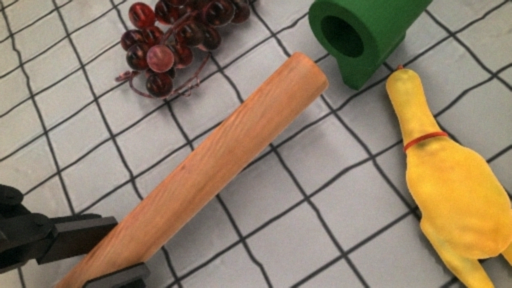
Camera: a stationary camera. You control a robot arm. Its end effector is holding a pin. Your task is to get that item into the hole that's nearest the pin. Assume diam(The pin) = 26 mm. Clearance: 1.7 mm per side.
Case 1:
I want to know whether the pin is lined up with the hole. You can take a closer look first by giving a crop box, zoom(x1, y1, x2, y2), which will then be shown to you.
zoom(140, 8, 420, 288)
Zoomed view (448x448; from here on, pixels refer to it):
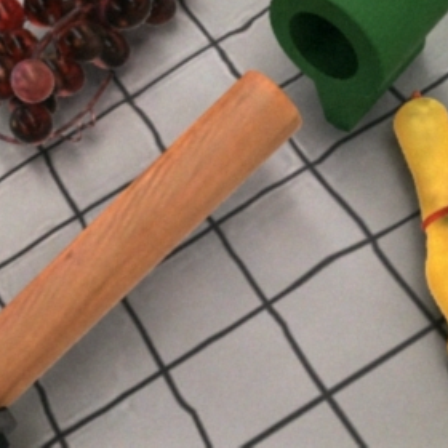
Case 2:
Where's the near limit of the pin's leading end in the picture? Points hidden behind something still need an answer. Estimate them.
x=283, y=89
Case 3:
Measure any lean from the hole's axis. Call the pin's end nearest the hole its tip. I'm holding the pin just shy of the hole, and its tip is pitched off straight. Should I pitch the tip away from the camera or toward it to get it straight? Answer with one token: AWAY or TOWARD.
AWAY
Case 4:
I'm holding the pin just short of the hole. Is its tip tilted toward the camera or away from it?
Toward the camera.
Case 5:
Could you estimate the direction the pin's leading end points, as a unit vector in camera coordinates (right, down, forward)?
[0.72, -0.69, -0.02]
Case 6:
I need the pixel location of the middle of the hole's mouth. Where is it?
x=322, y=47
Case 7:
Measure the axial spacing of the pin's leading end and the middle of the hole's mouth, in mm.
24.6
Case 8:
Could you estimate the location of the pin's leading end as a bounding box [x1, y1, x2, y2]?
[249, 67, 304, 125]
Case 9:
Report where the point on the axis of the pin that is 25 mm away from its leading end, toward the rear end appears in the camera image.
x=222, y=148
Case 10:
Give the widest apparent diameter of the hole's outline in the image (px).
86
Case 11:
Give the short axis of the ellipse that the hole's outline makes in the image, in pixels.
45
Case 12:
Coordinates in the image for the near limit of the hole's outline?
x=338, y=29
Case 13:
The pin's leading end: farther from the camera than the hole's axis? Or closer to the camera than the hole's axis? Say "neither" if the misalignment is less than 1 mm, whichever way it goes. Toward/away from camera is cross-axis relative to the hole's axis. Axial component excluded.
neither
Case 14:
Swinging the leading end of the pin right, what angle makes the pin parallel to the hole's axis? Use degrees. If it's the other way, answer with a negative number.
-3
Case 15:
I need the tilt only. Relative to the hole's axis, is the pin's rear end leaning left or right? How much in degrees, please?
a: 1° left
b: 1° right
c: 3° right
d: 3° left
d
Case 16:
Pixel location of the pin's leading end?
x=276, y=97
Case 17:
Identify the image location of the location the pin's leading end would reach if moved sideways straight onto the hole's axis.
x=276, y=97
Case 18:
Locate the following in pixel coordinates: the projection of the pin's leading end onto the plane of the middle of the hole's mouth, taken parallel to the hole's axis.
x=322, y=47
